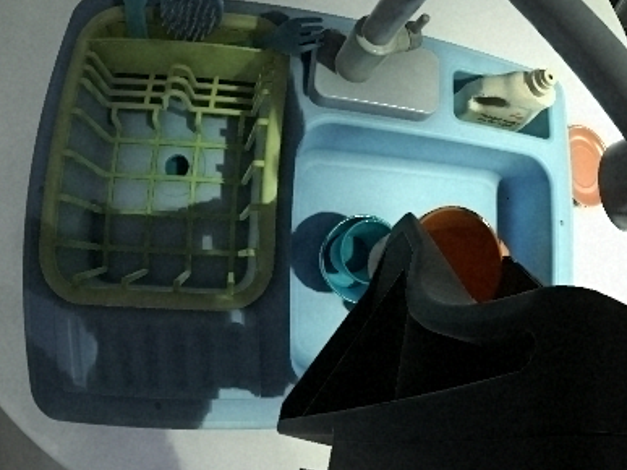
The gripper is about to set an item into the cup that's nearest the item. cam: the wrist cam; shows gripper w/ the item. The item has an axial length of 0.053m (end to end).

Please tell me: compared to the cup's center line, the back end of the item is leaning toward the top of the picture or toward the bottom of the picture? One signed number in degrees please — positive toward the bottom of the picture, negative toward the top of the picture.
-0.6

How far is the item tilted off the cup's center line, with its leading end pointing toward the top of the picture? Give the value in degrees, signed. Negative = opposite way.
-0.6

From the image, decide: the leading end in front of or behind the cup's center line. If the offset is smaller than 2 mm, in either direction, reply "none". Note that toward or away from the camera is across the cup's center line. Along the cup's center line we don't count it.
in front

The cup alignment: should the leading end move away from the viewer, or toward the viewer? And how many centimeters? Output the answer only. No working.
away, 1.09 cm

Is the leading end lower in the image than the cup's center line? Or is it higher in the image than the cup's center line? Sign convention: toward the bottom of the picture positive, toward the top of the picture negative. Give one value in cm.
0.83

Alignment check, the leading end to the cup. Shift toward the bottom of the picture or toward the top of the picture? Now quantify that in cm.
up, 0.83 cm

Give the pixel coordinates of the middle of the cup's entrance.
(372, 251)

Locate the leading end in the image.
(398, 266)

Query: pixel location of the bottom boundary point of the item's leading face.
(400, 298)

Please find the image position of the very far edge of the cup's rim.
(400, 250)

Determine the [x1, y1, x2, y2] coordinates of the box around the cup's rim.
[342, 221, 400, 282]

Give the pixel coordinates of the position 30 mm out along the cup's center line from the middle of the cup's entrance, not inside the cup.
(389, 250)

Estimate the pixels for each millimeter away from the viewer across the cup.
1.5

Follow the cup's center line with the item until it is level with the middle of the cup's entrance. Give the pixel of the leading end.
(356, 266)

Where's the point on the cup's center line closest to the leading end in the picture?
(418, 247)
